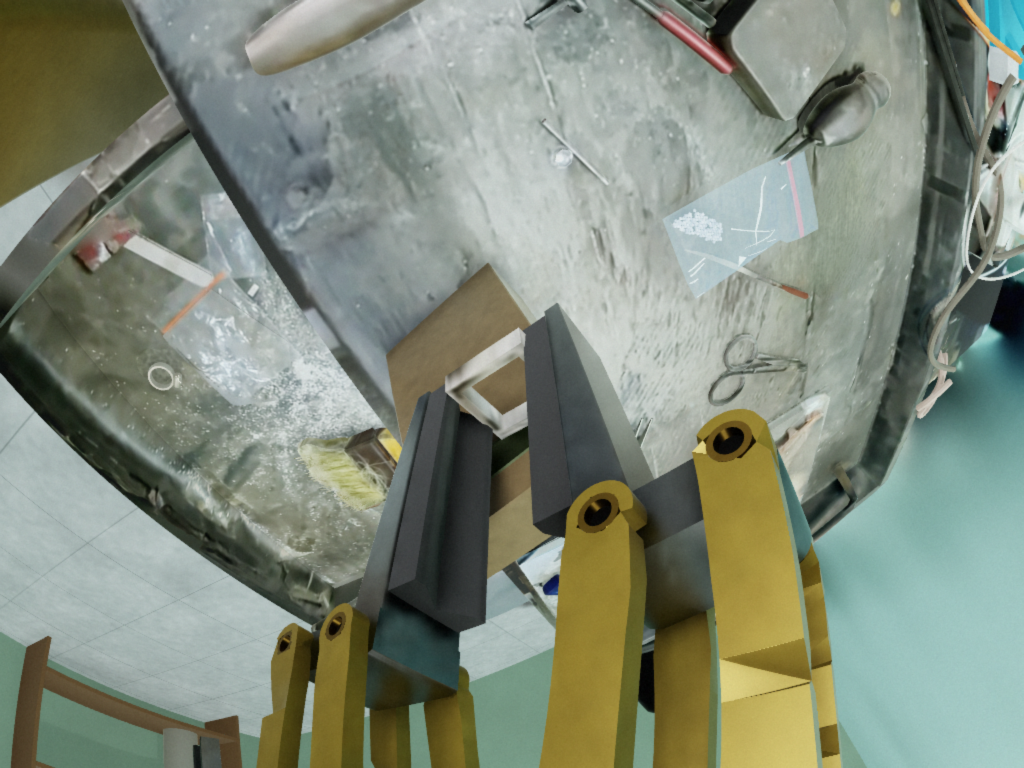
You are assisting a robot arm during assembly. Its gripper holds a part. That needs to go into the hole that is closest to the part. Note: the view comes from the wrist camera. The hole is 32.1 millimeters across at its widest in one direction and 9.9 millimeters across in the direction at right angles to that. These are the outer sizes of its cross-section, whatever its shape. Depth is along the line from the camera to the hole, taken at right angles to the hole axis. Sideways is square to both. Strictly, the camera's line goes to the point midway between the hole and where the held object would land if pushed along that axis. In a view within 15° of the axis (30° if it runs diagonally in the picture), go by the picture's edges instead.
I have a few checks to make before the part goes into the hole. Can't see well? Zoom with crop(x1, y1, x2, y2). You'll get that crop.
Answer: crop(420, 240, 680, 500)
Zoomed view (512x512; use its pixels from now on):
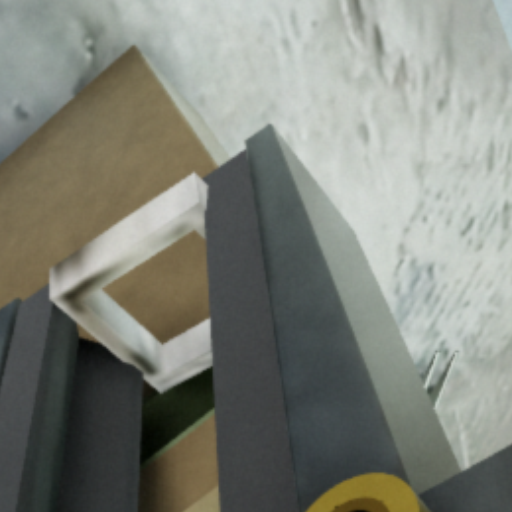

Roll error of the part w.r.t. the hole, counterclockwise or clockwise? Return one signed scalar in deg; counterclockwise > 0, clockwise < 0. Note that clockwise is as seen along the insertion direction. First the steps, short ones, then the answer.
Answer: Across its leading end, its midline runs from [159, 378] to [308, 297]
Matched to the hole, that would run from [163, 395] to [301, 281]
So it's rolled about 15° clockwise
Answer: -15

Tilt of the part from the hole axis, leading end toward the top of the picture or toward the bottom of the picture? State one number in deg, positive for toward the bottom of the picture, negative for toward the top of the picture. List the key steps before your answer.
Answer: Leading end at [231, 339]
20 mm back along its center line: [149, 272]
If it were straight, that would be at [152, 271]
The difference has a component of 2.6 px toward the bottom of the picture
At about 7.17 px/mm, that's 2.6 / 7.17 = 0.4 mm
Its tail end leans asin(0.4 / 20) = 1° that way, so its leading end points toward the top of the picture
Answer: -1

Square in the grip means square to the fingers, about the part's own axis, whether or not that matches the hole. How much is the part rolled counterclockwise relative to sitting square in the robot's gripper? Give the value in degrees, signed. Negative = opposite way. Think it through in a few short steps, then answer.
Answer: Across its leading end, its midline runs from [159, 378] to [308, 297]
Square in the fingers, that would run from [160, 384] to [306, 292]
So it's rolled about 5° clockwise
Answer: -5

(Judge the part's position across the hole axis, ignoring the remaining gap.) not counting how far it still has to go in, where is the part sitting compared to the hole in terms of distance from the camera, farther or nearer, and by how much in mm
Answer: nearer, 0.7 mm

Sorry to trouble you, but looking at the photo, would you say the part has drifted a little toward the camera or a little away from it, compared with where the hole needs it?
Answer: toward

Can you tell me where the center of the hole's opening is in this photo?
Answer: [175, 408]

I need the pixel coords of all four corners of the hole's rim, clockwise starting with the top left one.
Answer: [90, 446], [244, 323], [268, 365], [106, 491]

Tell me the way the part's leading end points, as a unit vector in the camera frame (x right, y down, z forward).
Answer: [0.60, 0.51, 0.62]

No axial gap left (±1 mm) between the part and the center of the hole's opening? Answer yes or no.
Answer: Yes

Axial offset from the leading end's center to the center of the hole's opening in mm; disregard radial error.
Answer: 0.5 mm

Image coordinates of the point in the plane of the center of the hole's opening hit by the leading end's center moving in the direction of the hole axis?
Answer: [232, 341]
